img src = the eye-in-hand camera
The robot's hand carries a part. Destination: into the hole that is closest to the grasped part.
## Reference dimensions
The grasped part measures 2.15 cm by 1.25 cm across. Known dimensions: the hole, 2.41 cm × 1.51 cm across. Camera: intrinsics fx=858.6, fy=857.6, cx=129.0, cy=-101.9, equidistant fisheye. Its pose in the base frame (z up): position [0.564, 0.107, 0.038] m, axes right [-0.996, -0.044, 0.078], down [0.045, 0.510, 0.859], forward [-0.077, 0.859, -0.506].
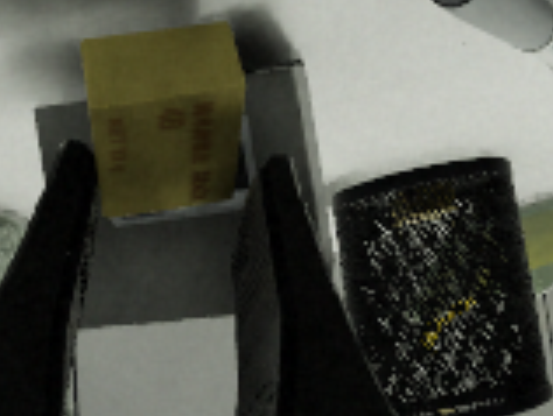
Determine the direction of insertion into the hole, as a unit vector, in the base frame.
[-0.31, 0.90, -0.30]
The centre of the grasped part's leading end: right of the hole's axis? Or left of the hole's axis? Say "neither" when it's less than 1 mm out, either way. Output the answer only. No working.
neither
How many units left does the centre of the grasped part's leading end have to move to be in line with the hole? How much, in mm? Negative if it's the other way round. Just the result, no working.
-1
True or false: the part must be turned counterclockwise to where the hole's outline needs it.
False
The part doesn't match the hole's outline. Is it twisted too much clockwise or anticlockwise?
anticlockwise
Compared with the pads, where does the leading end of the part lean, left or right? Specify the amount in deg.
Right, 5.1 degrees
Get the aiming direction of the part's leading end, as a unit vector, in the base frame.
[-0.05, 0.95, 0.31]
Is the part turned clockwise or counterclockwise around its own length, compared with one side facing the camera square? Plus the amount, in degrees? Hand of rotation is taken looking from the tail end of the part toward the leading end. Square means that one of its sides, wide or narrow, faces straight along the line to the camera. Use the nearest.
Counterclockwise, 9.2 degrees
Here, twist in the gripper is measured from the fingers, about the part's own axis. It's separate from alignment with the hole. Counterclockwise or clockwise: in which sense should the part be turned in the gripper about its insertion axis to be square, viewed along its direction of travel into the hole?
Clockwise
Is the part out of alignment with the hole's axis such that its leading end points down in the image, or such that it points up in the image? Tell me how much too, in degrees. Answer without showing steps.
Down, 37.5 degrees
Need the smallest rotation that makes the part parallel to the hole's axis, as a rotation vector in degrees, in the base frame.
[-35, -7, 15]
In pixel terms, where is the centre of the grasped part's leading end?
(163, 179)
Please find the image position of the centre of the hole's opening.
(178, 171)
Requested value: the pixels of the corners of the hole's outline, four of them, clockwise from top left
(106, 139), (238, 119), (252, 203), (119, 220)
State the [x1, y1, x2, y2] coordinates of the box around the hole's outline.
[106, 119, 252, 220]
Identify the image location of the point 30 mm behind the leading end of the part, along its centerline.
(162, 72)
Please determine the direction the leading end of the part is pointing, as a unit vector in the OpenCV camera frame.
[0.03, 0.75, 0.66]
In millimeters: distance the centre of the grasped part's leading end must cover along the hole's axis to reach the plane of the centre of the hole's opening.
Can't tell exactly from nearly end-on: about 0 to 13 mm. A look from the side would settle it.
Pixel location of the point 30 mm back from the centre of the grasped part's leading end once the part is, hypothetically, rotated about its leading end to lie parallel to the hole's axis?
(115, 208)
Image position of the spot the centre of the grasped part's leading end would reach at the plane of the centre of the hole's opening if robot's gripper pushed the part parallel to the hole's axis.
(175, 172)
